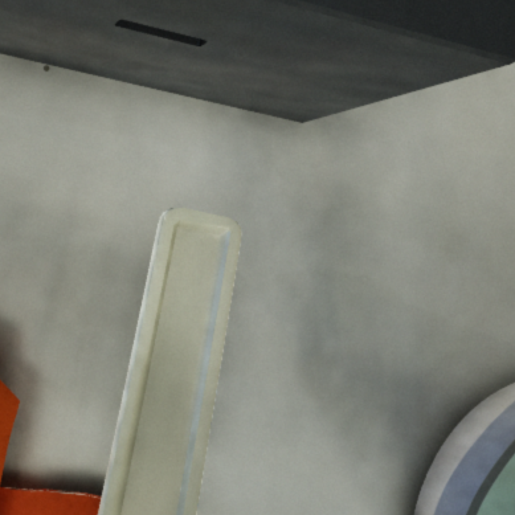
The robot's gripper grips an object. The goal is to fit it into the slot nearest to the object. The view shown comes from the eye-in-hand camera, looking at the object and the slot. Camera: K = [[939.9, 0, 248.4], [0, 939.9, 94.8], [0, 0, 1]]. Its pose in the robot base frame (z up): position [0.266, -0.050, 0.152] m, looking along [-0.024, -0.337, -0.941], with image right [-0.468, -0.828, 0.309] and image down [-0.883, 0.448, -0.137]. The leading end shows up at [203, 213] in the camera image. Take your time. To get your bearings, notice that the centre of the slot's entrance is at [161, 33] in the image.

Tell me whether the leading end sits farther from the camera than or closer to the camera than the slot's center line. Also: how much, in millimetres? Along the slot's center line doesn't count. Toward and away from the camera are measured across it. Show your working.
Leading end at [203, 213], slot at [161, 33]
Gap along the axis ≈ 21.7 mm
Pushed straight in, it lands at [234, 35]
Its miss has a component of 11.4 px closer to the camera
Scale that way ≈ 2.02 px/mm
Offset = 11.4 / 2.02 = 5.6 mm
Answer: 5.6 mm closer

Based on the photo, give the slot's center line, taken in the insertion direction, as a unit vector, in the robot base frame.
[0.77, -0.64, 0.00]

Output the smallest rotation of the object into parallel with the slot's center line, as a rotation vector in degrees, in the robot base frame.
[-2, -2, 1]

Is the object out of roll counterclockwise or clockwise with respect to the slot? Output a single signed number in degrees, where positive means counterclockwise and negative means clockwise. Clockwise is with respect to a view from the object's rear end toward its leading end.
5

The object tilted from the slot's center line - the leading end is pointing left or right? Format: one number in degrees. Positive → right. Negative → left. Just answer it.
1

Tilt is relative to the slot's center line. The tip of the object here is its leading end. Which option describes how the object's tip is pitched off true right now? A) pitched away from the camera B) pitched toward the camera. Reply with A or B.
A

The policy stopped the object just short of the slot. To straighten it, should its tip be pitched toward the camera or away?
Its tip should be pitched toward the camera.

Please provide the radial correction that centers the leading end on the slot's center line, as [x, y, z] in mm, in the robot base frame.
[4.8, 5.8, -7.5]

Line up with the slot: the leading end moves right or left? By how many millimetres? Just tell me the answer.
8.9 mm left

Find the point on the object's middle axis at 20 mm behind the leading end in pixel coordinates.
[169, 391]

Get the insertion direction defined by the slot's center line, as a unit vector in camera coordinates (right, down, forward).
[0.17, -0.97, 0.20]

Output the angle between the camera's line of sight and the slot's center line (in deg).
76

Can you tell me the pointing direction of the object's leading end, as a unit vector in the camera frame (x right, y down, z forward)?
[0.17, -0.95, 0.25]

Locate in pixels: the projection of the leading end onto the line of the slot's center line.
[128, 203]

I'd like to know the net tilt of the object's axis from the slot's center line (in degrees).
4

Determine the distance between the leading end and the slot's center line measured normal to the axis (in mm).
10.6
